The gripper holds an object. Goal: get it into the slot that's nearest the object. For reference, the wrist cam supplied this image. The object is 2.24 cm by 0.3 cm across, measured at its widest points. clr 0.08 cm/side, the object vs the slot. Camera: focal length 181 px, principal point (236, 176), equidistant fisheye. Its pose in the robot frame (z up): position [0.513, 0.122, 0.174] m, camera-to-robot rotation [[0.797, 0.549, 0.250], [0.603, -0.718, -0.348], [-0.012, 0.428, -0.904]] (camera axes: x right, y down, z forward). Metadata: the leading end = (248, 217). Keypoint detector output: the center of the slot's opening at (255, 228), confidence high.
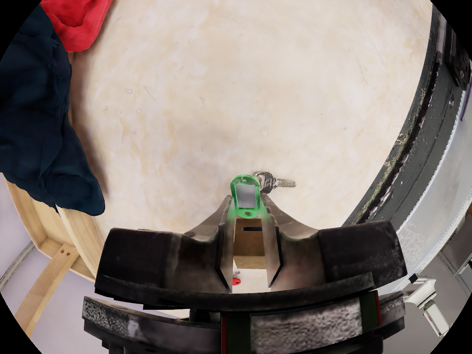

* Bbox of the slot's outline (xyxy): [242, 226, 268, 231]
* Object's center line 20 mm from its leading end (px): (246, 202)
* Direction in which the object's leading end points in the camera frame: [0.11, 0.76, 0.64]
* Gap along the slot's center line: 16.1 mm
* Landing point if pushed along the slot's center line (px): (249, 226)

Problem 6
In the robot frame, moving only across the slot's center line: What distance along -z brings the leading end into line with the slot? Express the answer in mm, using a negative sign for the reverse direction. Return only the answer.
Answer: -3.4

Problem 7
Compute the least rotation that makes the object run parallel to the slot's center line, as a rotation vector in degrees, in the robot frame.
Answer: [3, 3, 0]

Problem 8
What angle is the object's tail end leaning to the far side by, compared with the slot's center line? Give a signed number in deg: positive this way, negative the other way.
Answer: 4

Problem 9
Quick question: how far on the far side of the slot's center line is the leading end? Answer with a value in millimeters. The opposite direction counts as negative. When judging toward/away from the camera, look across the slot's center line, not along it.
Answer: 3.6

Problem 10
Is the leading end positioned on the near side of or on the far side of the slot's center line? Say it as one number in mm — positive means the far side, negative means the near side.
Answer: 3.6

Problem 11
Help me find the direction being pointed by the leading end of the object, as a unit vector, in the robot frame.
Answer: [0.67, -0.70, -0.25]

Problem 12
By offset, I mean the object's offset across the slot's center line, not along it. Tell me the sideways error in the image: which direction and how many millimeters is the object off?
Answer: Left, 5.7 mm
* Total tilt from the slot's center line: 4°
